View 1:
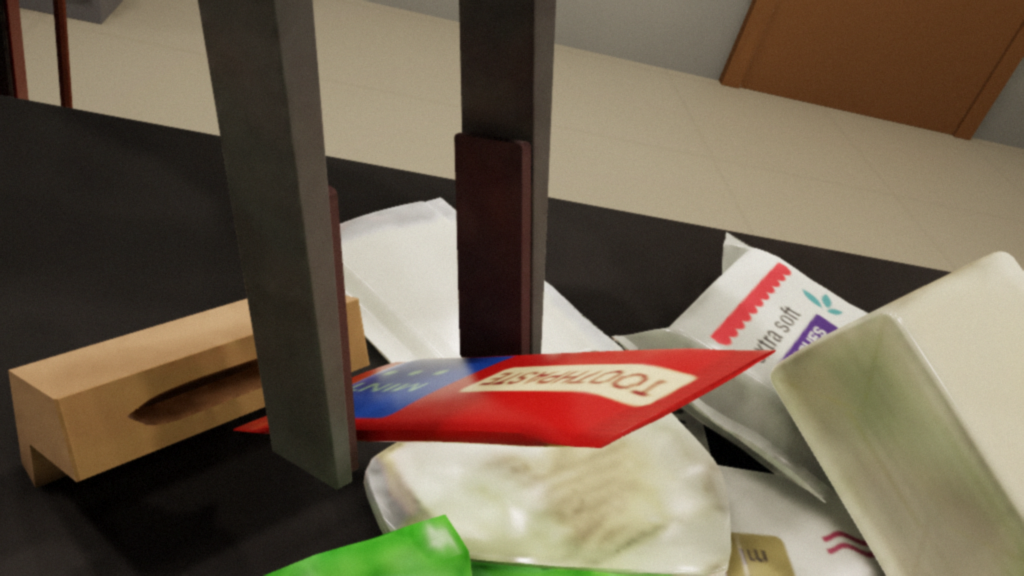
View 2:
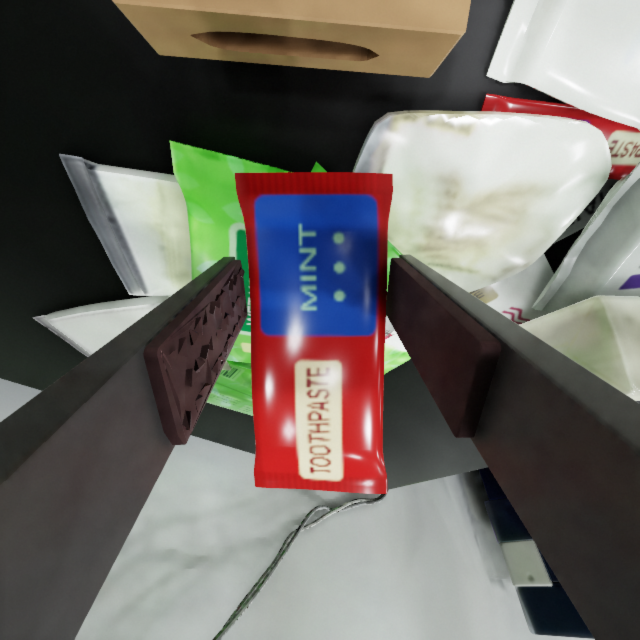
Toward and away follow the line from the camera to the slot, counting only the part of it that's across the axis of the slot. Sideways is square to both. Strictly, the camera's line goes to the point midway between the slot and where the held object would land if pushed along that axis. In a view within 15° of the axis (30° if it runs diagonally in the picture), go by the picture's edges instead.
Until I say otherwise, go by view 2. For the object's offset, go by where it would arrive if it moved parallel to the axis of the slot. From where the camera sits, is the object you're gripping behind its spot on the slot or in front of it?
In front

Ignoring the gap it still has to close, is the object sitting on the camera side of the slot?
Yes

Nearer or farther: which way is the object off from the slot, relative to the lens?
Nearer

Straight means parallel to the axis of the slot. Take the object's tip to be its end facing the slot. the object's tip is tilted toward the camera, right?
no

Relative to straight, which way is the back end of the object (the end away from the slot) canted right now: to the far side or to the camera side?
Camera side

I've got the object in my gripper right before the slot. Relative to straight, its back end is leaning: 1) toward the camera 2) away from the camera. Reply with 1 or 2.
1

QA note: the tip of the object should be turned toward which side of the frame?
Right

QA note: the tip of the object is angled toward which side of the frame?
Left

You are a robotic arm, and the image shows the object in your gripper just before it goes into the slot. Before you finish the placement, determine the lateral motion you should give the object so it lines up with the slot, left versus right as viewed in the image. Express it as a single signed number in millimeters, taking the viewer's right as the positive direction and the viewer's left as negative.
-9 mm

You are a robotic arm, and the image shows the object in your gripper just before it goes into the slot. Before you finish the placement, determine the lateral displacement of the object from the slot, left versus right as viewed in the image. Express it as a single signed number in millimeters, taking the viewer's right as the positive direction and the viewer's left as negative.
+9 mm
